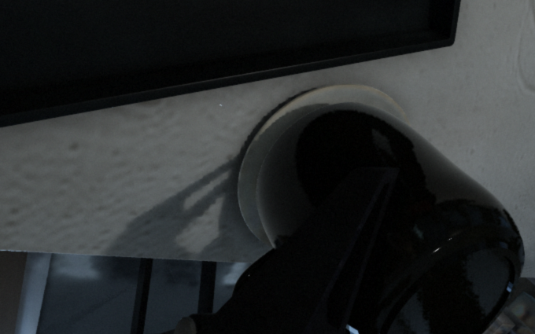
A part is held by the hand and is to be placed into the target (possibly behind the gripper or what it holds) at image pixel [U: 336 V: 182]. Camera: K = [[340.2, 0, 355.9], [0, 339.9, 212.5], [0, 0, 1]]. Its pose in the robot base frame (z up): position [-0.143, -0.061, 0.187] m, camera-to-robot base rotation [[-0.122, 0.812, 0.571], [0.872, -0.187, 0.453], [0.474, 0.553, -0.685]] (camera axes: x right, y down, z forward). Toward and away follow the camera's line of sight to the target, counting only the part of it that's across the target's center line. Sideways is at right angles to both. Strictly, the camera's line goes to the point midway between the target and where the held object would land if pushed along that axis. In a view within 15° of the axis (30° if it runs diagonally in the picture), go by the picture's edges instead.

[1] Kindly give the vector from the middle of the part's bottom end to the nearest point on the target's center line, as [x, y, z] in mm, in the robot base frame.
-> [12.1, 9.9, 0.0]
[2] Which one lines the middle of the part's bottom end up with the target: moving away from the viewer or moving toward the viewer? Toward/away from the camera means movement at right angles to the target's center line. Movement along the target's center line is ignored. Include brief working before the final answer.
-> Leading end at (340, 185), target at (336, 182)
Gap along the axis ≈ 22.2 mm
Pushed straight in, it lands at (323, 166)
Its miss has a component of 20.7 px toward the viewer
Scale that way ≈ 1.33 px/mm
Offset = 20.7 / 1.33 = 15.6 mm
Final answer: away
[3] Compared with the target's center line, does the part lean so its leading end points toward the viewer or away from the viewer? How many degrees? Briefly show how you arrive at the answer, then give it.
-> If it were straight, the part would be seen about 42° from end-on
It's seen about 38° from end-on
Its tail end leans 42 - 38 = 4° toward the viewer, so its leading end points away from the viewer
Final answer: 4° away
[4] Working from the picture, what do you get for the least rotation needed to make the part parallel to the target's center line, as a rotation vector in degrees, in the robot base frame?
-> [-2, 3, 0]
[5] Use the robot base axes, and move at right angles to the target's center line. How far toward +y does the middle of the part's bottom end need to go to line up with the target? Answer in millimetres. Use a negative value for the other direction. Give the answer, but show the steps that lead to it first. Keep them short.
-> Move to the right ≈ -0.1 mm, along [-0.64, 0.77, 0.00]
Move away from the viewer ≈ 15.6 mm, along [0.77, 0.64, 0.00]
y: -0.1 × 0.77 + 15.6 × 0.64 = 9.9 mm
Final answer: 9.9
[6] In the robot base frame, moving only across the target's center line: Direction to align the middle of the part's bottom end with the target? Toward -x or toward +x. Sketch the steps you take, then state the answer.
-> Move to the right ≈ -0.1 mm, along [-0.64, 0.77, 0.00]
Move away from the viewer ≈ 15.6 mm, along [0.77, 0.64, 0.00]
x: -0.1 × -0.64 + 15.6 × 0.77 = 12.1 mm
Final answer: +x
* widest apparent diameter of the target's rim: 181 px
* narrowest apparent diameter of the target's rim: 140 px
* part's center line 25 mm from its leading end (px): (361, 210)
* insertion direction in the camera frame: [-0.47, -0.55, 0.68]
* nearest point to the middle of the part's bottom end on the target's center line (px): (353, 201)
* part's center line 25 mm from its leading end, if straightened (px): (363, 211)
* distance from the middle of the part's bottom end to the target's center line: 15.6 mm
